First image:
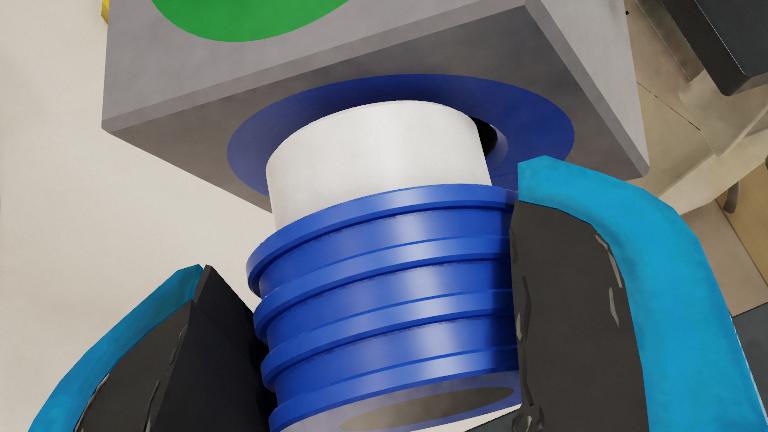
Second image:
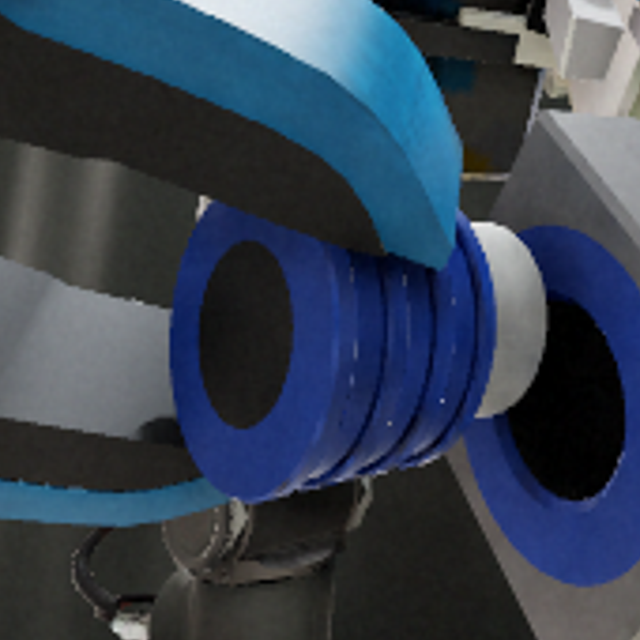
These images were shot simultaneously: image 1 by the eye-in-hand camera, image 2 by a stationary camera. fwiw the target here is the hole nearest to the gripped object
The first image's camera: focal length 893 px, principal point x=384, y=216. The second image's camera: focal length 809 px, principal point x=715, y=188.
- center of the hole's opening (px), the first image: x=400, y=156
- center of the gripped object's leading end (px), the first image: x=371, y=151
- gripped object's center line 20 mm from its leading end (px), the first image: x=398, y=277
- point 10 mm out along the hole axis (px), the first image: x=403, y=212
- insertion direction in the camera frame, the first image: [-0.05, -0.94, 0.33]
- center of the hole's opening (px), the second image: x=551, y=400
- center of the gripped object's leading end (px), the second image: x=483, y=317
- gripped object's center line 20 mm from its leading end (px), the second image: x=376, y=324
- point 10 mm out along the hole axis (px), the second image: x=499, y=412
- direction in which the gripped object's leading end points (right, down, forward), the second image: [0.56, 0.08, 0.83]
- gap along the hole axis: 5.9 mm
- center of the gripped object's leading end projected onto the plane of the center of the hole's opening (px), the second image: x=513, y=314
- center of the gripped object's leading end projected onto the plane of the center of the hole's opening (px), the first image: x=369, y=115
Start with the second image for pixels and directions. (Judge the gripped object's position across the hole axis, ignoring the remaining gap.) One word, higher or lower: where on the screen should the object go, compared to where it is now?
lower
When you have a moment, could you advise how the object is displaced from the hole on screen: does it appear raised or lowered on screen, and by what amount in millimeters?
Raised, 15.4 mm
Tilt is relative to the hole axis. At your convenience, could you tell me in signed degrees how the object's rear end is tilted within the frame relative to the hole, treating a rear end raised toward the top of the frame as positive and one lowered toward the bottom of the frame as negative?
+2.4°
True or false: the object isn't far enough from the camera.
False
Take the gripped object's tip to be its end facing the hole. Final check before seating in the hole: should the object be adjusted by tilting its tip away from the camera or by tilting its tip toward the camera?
It should be adjusted by tilting its tip 8.2° toward the camera.
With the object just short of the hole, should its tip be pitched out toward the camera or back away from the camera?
Out toward the camera
